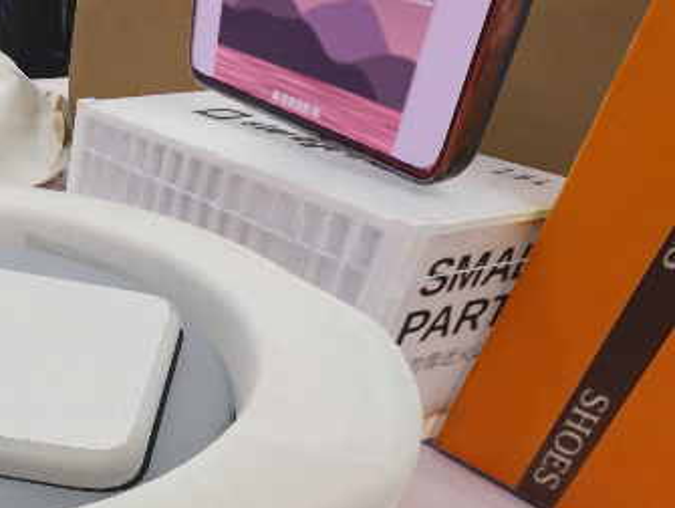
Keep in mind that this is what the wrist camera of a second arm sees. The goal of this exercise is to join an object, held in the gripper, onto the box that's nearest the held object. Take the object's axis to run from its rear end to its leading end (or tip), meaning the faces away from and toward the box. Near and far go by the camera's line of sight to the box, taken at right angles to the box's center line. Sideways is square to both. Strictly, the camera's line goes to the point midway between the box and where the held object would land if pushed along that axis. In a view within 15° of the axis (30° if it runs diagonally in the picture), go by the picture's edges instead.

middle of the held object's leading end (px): (300, 126)
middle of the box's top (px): (303, 138)
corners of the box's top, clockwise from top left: (77, 101), (236, 87), (627, 192), (416, 226)
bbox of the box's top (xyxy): [77, 87, 627, 226]
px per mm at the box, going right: 2.5
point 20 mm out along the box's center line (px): (319, 84)
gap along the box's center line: 6.6 mm
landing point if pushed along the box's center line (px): (295, 144)

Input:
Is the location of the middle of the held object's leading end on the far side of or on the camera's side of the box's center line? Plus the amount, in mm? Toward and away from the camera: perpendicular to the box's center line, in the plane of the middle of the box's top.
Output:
Hard to tell from this view: somewhere between 16.0 mm to the camera's side and 0.0 mm. I'd look again from closer, or from another side.

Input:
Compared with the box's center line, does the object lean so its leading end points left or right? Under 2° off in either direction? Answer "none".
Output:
right

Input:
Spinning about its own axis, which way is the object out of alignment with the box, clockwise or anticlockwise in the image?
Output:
It's out clockwise.

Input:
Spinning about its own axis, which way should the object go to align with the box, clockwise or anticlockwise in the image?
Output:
It should go anticlockwise.

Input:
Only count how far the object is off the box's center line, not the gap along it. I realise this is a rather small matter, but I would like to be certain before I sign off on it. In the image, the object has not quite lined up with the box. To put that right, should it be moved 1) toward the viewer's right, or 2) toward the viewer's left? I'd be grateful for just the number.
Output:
1

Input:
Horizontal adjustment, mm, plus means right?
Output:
2.4 mm

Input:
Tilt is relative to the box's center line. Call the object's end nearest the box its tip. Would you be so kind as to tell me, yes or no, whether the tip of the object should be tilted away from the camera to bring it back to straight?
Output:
No
